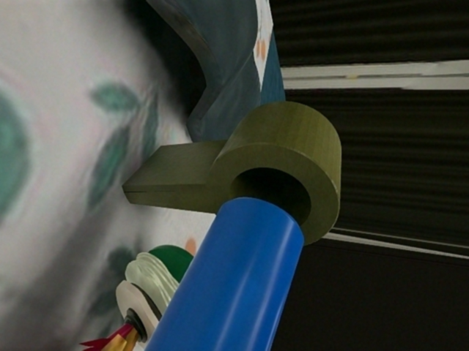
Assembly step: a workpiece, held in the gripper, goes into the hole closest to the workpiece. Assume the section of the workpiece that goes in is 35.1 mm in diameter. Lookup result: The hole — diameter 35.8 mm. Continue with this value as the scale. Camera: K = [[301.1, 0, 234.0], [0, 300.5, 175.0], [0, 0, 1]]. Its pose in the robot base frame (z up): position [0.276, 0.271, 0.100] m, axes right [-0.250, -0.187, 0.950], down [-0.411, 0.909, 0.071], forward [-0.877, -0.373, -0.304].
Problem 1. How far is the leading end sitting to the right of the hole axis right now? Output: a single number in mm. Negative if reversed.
+0.1

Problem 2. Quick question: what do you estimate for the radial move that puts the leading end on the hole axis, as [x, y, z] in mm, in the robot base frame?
[0.4, -0.2, 0.0]

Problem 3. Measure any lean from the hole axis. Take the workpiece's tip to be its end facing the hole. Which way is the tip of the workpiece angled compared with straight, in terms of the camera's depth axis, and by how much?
Toward the camera, 16°

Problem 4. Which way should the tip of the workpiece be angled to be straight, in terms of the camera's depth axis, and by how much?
Away from the camera, 16°

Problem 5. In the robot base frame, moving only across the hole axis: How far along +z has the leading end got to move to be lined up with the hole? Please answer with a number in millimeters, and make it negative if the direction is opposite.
0.0

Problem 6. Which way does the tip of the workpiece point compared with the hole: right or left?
Right

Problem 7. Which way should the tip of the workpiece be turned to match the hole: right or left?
Left

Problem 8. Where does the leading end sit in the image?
(262, 222)

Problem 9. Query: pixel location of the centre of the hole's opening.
(268, 202)

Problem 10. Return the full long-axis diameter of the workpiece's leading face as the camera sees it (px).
85 px

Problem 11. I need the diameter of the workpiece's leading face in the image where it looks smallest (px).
40 px

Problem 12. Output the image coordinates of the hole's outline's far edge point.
(259, 229)

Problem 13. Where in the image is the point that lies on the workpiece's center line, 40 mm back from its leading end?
(219, 322)

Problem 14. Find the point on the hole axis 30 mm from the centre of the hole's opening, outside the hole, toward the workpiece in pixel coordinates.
(251, 256)

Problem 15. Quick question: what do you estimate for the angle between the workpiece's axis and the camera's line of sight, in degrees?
61 degrees

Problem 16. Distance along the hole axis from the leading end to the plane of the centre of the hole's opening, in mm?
12.1 mm

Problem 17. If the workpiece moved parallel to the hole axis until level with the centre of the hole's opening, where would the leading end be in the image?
(268, 203)

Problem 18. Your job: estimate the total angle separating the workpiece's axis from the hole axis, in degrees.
16 degrees
